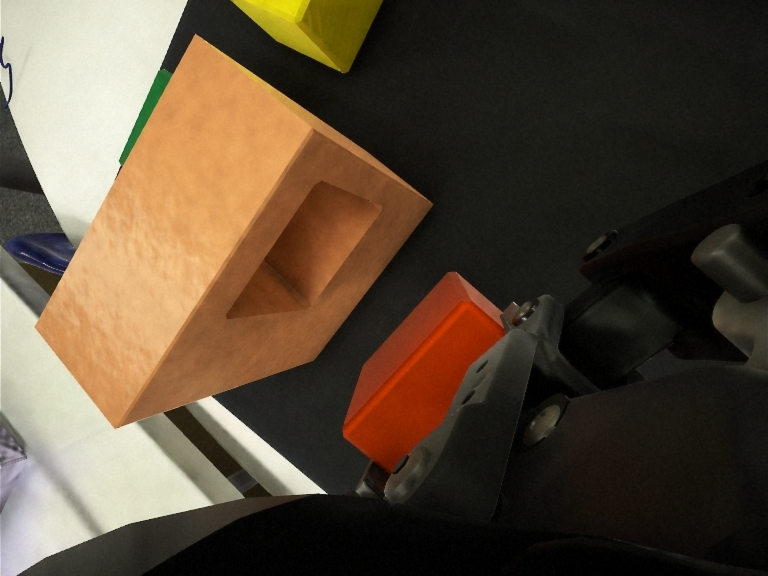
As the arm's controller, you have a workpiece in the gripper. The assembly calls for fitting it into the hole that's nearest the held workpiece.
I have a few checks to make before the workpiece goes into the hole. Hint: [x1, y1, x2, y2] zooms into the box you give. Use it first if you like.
[130, 50, 580, 500]
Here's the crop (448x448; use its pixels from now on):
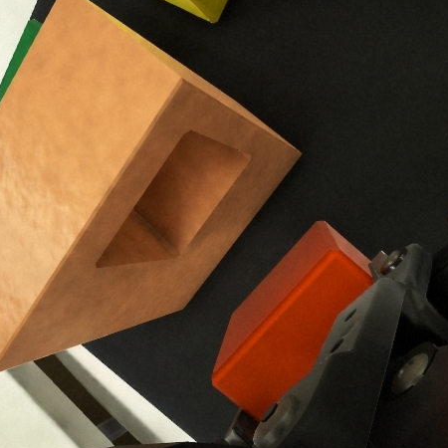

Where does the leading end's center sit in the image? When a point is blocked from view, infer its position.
[270, 288]

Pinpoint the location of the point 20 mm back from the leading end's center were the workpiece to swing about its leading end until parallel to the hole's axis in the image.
[320, 333]

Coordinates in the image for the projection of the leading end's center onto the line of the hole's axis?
[272, 288]

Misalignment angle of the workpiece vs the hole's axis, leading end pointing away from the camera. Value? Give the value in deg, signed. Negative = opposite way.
-18.8

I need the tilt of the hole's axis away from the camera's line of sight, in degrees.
65.8°

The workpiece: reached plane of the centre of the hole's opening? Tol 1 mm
No

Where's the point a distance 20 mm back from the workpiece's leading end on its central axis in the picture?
[319, 329]

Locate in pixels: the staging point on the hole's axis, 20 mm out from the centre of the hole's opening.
[224, 244]

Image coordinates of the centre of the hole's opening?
[182, 205]

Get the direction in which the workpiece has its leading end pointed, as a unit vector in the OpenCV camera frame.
[-0.76, -0.65, -0.07]

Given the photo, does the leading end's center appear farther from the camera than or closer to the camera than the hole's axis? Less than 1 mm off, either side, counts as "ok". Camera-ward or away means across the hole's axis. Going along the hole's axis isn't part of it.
Closer

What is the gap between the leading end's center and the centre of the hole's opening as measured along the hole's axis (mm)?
41 mm

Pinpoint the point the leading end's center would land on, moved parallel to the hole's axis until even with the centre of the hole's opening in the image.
[179, 204]

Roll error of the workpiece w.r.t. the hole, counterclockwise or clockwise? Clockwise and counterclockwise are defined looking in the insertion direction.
Clockwise

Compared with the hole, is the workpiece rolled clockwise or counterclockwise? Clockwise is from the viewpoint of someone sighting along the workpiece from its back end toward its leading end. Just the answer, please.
Clockwise

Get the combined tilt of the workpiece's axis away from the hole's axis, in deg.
18.9°

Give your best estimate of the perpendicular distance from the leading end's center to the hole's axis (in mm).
2 mm
